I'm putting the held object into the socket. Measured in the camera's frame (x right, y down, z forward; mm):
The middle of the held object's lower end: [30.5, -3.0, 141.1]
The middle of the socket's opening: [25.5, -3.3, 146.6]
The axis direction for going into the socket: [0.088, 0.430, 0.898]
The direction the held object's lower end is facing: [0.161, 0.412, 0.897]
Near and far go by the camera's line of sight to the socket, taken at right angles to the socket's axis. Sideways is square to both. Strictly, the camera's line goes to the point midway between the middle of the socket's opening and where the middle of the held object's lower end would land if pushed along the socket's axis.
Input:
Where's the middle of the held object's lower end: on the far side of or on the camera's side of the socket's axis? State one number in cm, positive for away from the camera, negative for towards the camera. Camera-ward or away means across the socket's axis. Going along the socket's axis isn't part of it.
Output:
-0.12
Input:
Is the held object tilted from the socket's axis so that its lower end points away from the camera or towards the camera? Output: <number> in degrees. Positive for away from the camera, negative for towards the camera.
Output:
2
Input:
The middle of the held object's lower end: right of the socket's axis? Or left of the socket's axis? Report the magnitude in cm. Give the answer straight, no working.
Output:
right, 0.58 cm
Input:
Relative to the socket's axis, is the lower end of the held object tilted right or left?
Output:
right
